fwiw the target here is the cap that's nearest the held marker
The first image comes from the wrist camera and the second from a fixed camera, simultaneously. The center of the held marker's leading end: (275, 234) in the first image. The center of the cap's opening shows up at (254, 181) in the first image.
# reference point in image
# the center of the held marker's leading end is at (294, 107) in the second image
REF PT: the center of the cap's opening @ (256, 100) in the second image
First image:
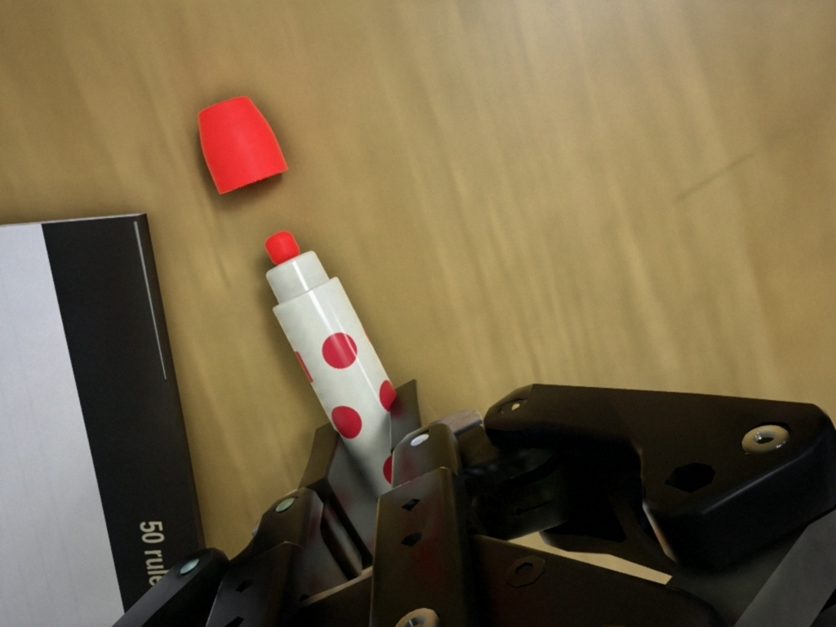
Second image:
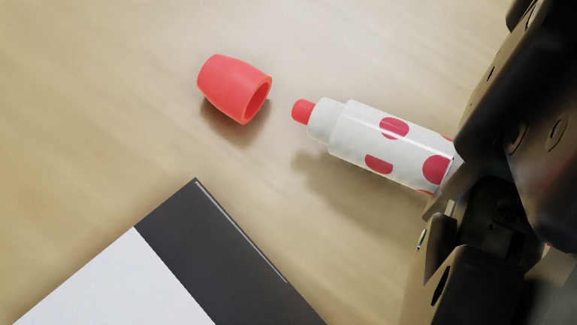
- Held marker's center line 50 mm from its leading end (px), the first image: (371, 423)
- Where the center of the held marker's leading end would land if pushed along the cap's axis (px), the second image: (258, 85)
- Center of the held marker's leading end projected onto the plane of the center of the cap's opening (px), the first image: (253, 181)
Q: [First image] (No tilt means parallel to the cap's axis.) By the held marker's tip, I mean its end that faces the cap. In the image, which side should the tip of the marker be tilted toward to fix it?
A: Right
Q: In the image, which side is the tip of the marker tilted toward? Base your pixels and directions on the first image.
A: Left
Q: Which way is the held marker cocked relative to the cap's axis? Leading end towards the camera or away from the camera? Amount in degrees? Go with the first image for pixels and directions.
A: Away, 9°
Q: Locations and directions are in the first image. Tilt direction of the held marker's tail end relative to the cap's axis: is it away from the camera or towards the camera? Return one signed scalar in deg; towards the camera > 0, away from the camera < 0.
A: 9
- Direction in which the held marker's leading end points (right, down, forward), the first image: [-0.44, -0.89, -0.08]
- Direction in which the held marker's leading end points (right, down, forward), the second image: [-0.88, -0.38, 0.27]
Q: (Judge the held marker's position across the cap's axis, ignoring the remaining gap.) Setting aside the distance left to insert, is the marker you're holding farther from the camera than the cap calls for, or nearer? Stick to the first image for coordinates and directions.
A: Nearer
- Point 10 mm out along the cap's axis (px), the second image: (283, 117)
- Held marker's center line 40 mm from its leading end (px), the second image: (421, 159)
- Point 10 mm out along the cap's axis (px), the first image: (270, 220)
